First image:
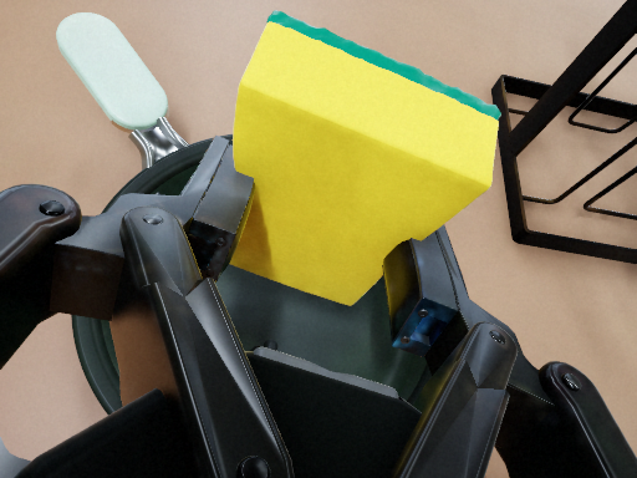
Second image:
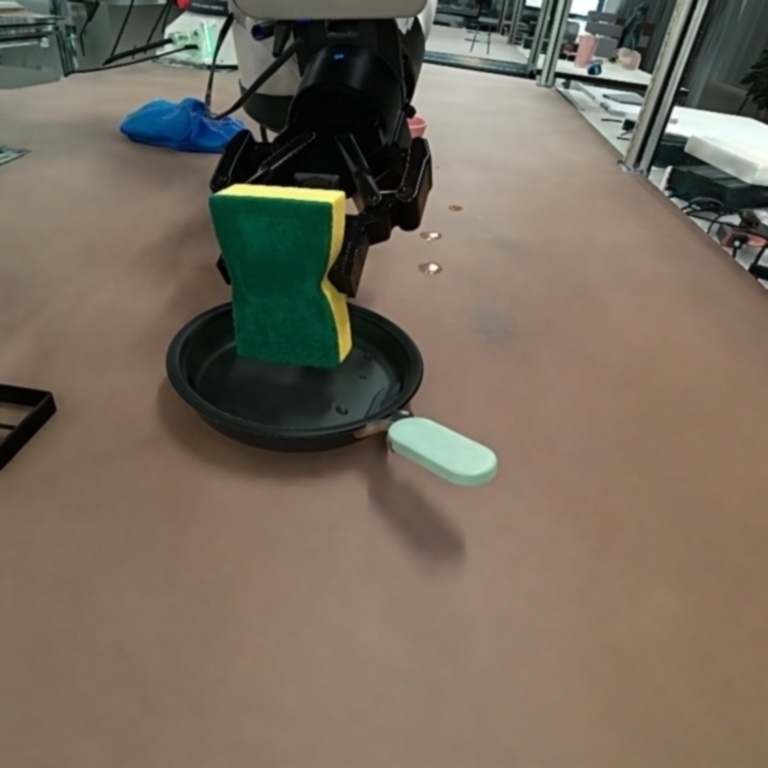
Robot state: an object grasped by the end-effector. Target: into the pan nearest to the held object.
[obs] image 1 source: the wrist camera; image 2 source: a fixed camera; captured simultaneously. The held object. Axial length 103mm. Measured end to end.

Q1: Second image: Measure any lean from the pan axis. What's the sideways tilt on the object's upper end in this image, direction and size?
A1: Left, 6°

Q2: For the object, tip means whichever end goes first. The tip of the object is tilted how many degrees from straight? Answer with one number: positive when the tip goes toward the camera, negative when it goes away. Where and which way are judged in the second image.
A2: +3°

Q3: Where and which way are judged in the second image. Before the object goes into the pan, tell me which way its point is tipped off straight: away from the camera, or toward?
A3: Toward

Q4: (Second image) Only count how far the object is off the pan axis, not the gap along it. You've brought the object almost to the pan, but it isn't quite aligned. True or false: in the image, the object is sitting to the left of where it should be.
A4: True

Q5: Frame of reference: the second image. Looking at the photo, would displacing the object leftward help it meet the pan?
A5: No

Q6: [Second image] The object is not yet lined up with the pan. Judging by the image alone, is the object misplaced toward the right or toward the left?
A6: Toward the left

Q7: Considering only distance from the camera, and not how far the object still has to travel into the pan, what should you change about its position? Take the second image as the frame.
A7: Move it farther from the camera

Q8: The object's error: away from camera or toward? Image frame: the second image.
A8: Toward the camera.

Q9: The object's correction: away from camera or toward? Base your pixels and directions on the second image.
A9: Away from the camera.
